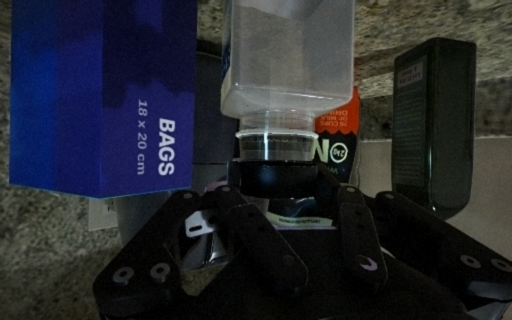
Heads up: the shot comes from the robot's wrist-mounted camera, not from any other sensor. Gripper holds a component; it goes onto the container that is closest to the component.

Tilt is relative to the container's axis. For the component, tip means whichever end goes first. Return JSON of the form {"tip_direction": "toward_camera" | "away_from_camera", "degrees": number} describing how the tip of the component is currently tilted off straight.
{"tip_direction": "toward_camera", "degrees": 3}
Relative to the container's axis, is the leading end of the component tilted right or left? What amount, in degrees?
0°
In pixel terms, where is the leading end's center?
[276, 163]
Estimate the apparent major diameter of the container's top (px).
72
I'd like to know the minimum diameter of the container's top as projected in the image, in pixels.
1
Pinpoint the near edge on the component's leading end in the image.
[276, 166]
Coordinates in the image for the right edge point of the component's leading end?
[317, 164]
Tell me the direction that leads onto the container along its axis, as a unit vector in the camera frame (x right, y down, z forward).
[0.03, -1.00, 0.01]
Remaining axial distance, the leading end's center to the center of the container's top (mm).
2 mm
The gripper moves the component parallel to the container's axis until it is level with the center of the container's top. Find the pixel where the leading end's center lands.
[276, 160]
